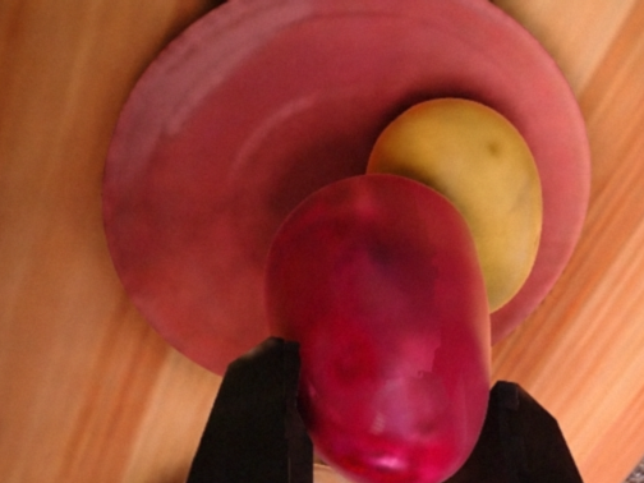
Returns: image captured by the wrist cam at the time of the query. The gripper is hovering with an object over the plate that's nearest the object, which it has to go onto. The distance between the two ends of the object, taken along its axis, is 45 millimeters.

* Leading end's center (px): (365, 273)
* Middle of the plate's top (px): (352, 212)
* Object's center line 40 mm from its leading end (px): (394, 440)
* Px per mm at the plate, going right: 4.9
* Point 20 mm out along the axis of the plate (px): (365, 268)
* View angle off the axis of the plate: 32°
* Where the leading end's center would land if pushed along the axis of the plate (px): (347, 192)
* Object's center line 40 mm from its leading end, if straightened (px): (402, 435)

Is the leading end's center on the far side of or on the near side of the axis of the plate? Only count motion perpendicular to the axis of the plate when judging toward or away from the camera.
Near side

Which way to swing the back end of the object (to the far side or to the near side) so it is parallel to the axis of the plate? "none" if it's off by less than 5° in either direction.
none

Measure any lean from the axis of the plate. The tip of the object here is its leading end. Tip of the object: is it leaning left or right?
Right.
